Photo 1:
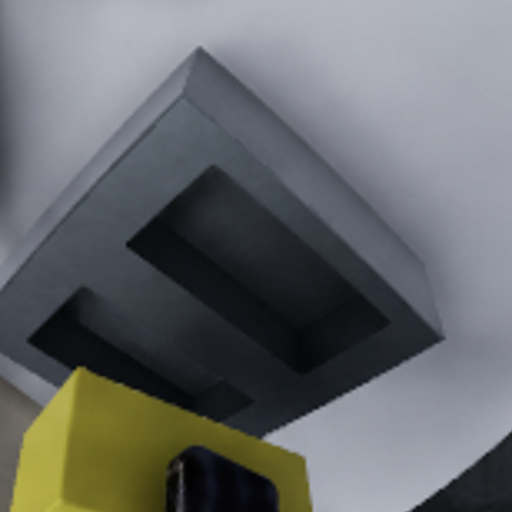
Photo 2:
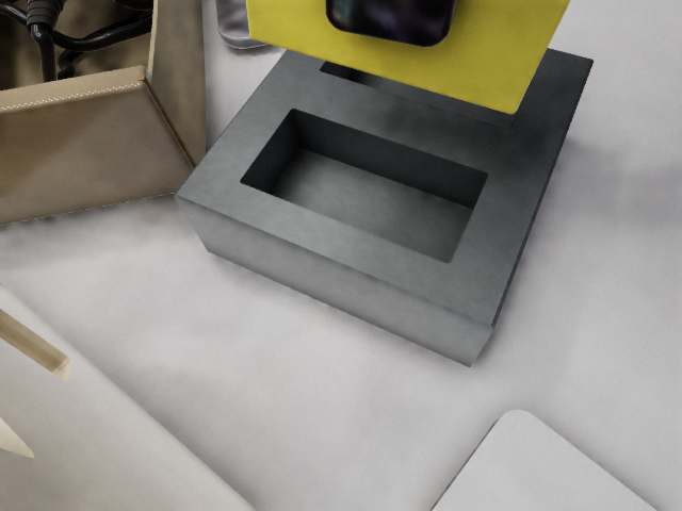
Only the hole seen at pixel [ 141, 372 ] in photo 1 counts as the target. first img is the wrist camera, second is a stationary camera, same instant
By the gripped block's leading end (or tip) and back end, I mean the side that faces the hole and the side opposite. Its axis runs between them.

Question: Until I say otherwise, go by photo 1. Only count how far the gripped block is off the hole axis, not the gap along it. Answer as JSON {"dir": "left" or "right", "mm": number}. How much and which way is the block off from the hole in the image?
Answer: {"dir": "right", "mm": 9.8}
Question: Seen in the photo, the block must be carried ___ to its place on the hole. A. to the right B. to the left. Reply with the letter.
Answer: B
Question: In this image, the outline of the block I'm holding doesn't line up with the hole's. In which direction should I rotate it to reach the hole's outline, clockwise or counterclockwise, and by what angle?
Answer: Clockwise, 7°.
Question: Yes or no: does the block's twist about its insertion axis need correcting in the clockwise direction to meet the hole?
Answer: Yes
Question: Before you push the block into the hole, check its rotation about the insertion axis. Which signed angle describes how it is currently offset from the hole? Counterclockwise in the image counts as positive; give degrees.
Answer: +7°
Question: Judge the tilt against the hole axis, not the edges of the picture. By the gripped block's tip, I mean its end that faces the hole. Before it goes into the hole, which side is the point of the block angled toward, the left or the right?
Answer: It's angled toward the left.
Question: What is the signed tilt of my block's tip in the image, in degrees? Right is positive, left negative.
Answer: -7°
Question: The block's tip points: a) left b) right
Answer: a
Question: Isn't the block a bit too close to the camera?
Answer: Yes
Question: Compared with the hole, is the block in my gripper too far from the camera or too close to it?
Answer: It's too close to the camera.
